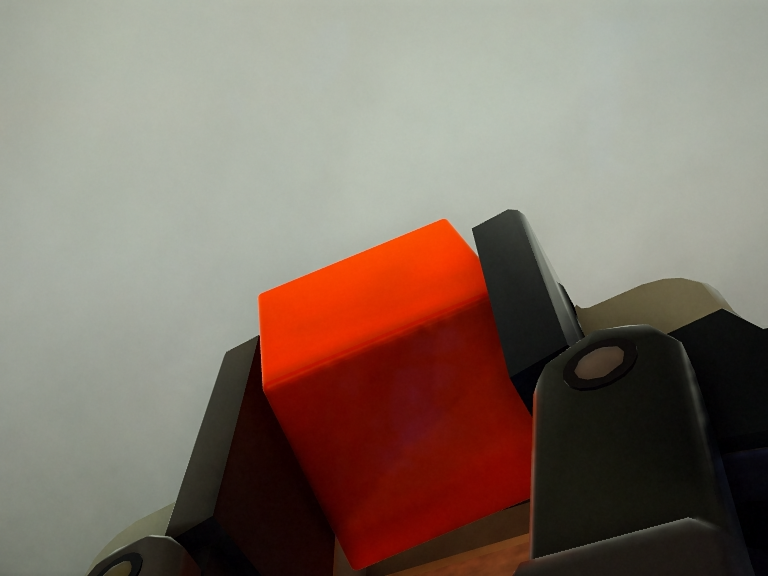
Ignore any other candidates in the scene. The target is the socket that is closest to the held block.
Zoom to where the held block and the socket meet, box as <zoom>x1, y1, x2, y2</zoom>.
<zoom>190, 116, 650, 576</zoom>
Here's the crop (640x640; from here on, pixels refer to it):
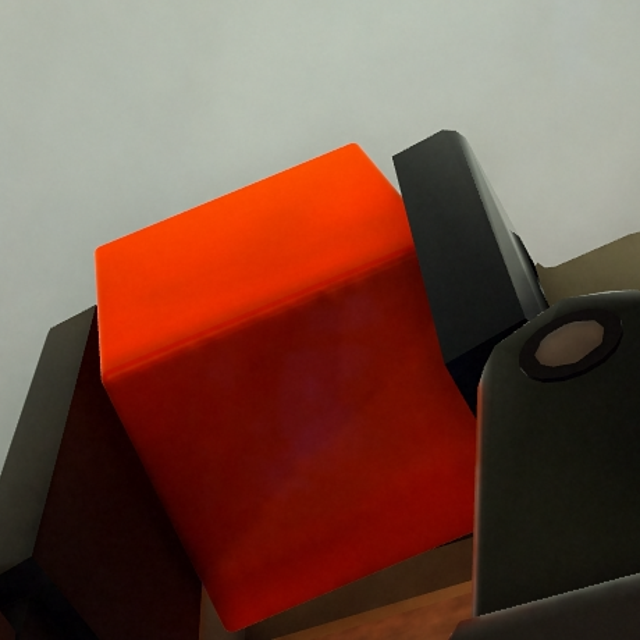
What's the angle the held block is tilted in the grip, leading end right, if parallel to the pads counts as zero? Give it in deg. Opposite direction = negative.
-8.5
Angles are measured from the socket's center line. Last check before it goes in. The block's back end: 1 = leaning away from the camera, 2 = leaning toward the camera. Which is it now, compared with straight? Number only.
2
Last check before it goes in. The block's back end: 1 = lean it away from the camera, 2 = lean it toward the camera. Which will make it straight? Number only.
1
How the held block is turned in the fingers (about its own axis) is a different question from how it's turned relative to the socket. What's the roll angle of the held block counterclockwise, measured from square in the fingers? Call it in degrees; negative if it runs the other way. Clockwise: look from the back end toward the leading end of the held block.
+10.1
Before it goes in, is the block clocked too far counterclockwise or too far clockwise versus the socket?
counterclockwise
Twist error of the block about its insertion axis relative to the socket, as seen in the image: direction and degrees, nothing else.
counterclockwise 9.4°
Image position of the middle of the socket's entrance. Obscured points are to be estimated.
(325, 523)
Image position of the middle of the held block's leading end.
(344, 486)
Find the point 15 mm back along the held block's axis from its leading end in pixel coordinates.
(295, 366)
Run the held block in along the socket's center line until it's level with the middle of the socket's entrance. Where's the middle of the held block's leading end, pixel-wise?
(355, 513)
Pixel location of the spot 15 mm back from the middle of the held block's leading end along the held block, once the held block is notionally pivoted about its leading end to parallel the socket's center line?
(294, 360)
